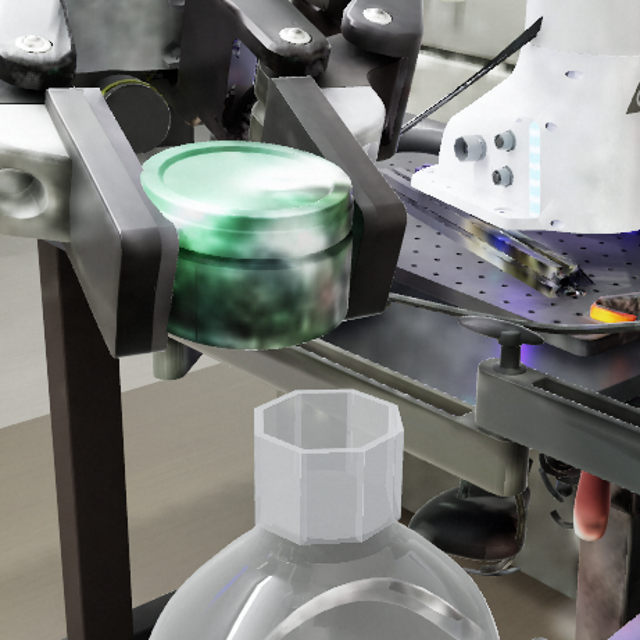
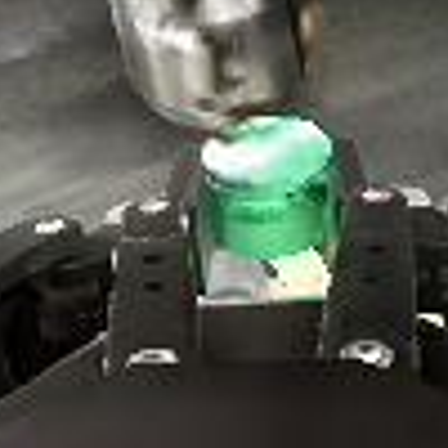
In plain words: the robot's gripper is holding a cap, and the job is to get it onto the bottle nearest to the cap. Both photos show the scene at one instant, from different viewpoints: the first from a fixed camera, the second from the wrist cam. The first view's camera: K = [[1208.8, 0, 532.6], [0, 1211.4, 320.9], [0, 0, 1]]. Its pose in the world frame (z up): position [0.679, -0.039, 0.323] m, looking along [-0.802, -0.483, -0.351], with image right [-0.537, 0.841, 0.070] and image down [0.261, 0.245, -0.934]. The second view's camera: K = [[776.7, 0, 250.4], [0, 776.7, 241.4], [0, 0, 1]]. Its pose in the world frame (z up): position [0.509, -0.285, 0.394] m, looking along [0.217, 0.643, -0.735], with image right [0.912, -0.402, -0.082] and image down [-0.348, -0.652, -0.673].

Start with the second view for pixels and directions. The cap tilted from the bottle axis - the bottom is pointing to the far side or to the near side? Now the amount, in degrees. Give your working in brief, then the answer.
Bottom at [270, 219]
10 mm back along its center line: [267, 185]
If it were straight, that would be at [268, 189]
The difference has a component of 3.8 px to the far side
At about 2.95 px/mm, that's 3.8 / 2.95 = 1.3 mm
Its top leans asin(1.3 / 10) = 7° that way, so its bottom points to the near side
Answer: 7° to the near side
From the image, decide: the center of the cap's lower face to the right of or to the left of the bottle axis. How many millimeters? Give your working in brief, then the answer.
Bottom at [270, 219], bottle at [222, 283]
Gap along the axis ≈ 22.7 mm
Pushed straight on, it lands at [276, 278]
Its miss has a component of 53.6 px right
Scale that way ≈ 3.79 px/mm
Offset = 53.6 / 3.79 = 14.1 mm
Answer: 14.1 mm right
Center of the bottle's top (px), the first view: [328, 419]
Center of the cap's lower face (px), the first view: [244, 300]
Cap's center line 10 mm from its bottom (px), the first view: [247, 239]
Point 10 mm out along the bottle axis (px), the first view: [328, 362]
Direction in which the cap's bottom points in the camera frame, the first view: [-0.14, 0.88, 0.45]
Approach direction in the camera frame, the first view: [-0.07, 0.93, 0.35]
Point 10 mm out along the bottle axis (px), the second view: [218, 259]
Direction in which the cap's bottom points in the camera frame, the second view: [0.08, 0.76, 0.64]
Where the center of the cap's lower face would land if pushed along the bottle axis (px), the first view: [246, 437]
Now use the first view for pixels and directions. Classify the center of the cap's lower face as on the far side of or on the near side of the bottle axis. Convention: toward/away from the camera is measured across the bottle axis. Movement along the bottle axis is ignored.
Near side
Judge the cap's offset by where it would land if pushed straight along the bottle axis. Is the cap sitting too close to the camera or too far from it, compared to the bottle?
Too close
